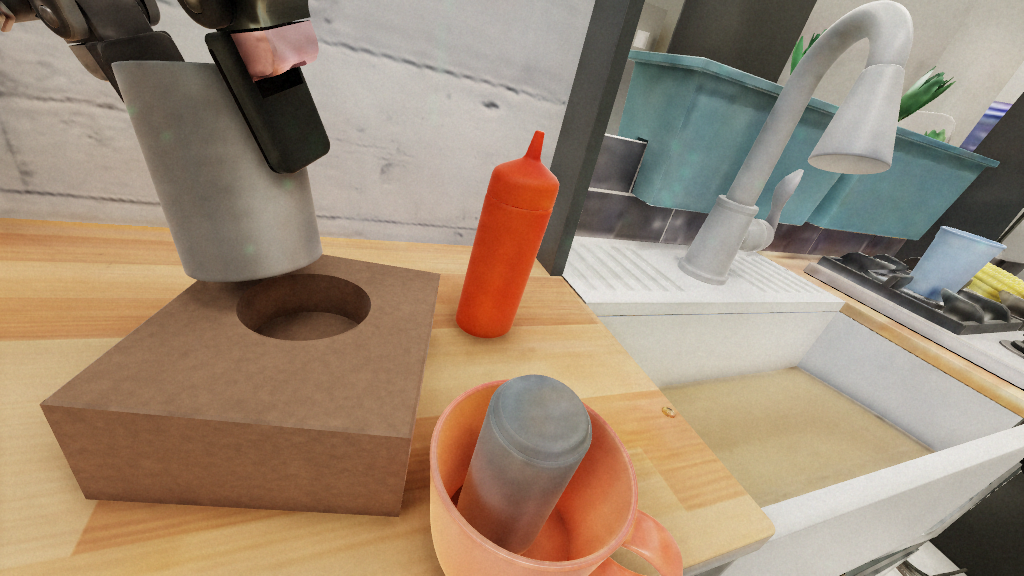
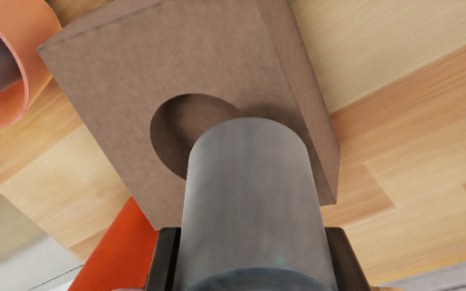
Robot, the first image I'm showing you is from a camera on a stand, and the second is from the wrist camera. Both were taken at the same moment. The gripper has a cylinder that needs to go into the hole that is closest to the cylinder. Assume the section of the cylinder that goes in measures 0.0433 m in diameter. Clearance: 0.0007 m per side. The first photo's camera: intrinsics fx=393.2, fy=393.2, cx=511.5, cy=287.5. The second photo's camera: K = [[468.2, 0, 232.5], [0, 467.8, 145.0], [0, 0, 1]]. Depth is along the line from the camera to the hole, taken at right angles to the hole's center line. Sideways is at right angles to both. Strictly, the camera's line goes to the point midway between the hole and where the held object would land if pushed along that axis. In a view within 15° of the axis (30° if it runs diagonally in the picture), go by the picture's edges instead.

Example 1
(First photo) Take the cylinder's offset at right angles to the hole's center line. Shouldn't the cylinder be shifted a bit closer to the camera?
Yes
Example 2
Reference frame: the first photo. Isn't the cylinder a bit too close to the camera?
No
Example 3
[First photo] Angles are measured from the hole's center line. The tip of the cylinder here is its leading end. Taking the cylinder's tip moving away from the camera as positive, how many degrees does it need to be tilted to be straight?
10.7°
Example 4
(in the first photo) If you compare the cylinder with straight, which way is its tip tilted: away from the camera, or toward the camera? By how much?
Toward the camera, 10.7 degrees
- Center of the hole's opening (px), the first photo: x=308, y=303
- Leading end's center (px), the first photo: x=258, y=260
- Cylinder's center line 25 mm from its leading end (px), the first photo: x=240, y=191
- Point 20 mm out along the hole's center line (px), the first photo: x=306, y=256
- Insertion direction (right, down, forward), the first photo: [-0.22, 0.85, 0.48]
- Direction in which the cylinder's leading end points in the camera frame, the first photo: [-0.01, 0.92, 0.40]
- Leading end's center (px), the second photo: x=248, y=165
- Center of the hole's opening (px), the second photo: x=204, y=143
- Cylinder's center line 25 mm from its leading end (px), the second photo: x=251, y=216
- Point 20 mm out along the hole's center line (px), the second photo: x=188, y=176
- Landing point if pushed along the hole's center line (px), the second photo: x=254, y=146
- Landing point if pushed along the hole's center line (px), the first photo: x=261, y=286
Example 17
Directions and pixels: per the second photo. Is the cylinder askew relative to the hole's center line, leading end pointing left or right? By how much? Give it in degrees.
13.2 deg left
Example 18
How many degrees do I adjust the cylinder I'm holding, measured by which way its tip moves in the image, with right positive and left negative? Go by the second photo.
13.2°
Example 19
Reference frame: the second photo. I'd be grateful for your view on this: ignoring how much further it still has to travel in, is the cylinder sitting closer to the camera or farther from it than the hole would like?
closer
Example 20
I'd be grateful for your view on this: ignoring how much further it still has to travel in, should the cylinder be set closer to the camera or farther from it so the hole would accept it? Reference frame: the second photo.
farther
